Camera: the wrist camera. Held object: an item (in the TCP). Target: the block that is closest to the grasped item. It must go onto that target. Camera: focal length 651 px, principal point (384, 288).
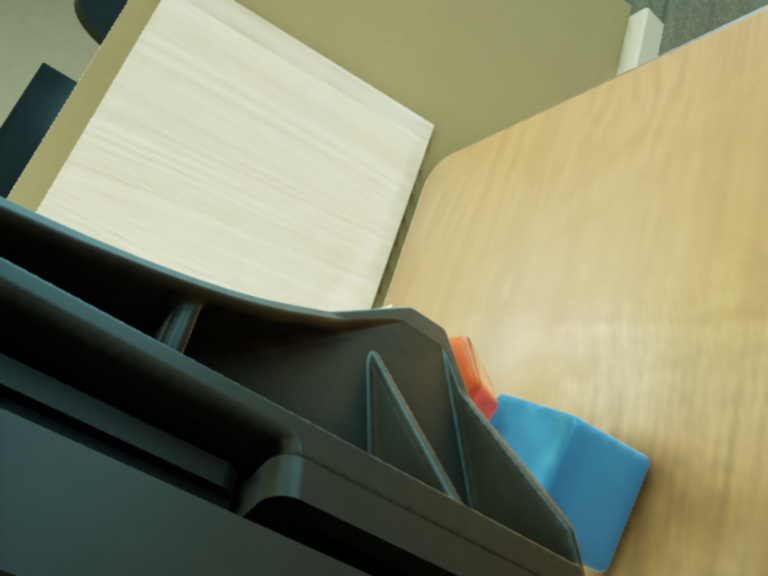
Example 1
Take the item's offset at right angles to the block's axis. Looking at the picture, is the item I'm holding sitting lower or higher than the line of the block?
higher
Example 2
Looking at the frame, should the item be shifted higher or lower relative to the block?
Lower
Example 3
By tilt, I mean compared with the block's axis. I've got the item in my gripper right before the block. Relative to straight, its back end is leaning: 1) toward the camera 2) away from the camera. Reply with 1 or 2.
1
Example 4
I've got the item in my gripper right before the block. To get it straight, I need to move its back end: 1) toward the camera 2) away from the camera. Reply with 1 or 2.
2
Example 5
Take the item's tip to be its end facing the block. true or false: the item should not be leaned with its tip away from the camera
true
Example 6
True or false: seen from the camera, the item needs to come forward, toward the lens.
True
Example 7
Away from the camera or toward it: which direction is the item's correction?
Toward the camera.
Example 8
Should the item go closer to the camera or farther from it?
Closer
